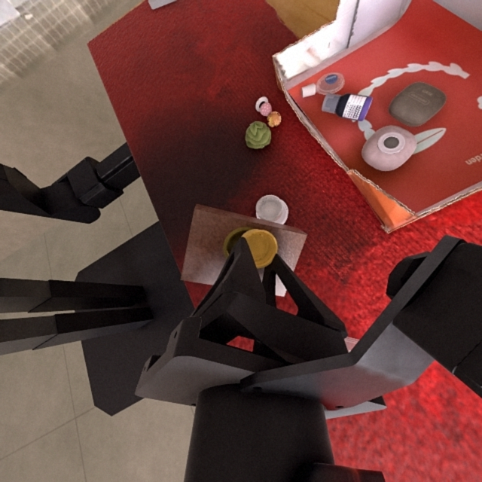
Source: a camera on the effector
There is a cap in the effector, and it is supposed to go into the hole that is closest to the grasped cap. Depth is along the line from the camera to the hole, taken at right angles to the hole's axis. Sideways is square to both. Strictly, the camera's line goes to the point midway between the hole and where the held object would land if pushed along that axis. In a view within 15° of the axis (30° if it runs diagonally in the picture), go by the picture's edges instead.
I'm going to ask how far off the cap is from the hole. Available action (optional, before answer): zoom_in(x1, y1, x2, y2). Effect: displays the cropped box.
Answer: zoom_in(200, 190, 310, 300)
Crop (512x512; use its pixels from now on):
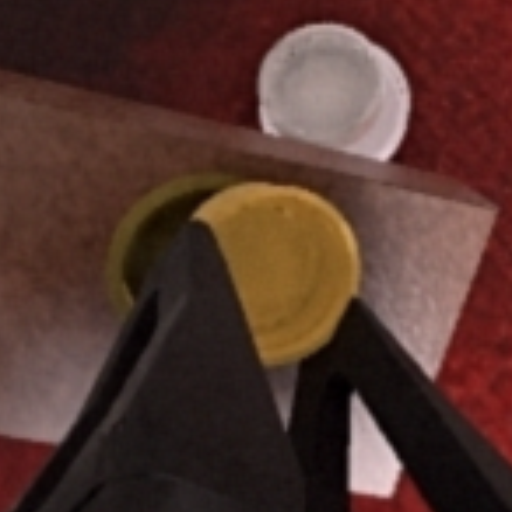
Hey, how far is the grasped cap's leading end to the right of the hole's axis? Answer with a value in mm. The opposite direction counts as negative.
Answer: 8.2
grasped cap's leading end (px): (251, 262)
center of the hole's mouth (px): (207, 270)
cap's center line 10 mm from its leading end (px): (269, 274)
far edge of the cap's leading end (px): (283, 329)
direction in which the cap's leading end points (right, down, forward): [-0.25, -0.19, 0.95]
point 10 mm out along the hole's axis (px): (215, 290)
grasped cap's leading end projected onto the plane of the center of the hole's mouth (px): (246, 252)
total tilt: 11 deg
